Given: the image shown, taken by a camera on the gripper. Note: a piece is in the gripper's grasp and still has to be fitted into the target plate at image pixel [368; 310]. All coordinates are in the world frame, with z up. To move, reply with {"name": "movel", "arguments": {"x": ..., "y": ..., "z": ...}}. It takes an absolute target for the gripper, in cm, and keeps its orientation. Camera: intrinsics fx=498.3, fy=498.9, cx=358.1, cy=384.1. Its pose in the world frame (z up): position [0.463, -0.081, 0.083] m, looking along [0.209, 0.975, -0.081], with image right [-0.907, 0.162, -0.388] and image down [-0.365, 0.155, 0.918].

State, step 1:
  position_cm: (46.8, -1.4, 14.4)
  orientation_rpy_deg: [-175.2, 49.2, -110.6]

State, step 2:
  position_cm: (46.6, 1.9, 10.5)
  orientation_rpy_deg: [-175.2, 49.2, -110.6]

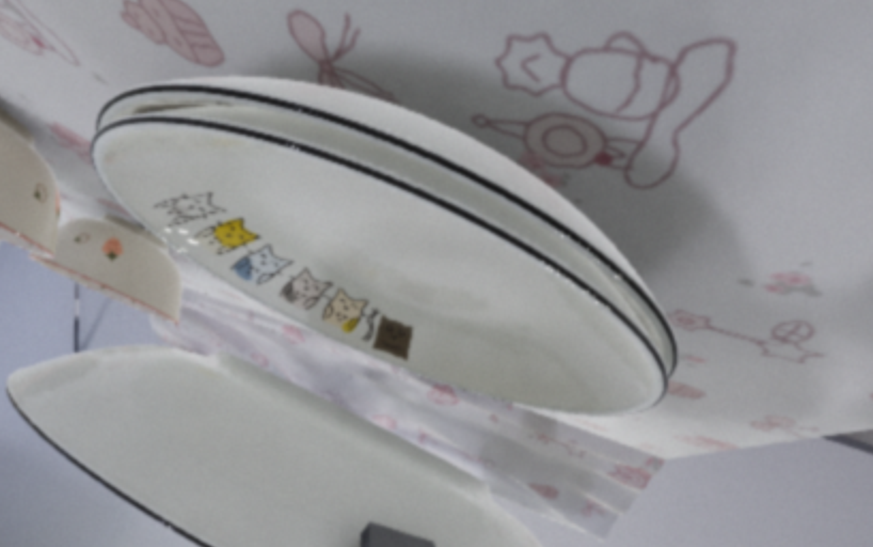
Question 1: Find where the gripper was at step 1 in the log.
(46.8, -1.4, 14.4)
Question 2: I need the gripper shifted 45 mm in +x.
{"name": "movel", "arguments": {"x": 51.1, "y": 1.9, "z": 10.5}}
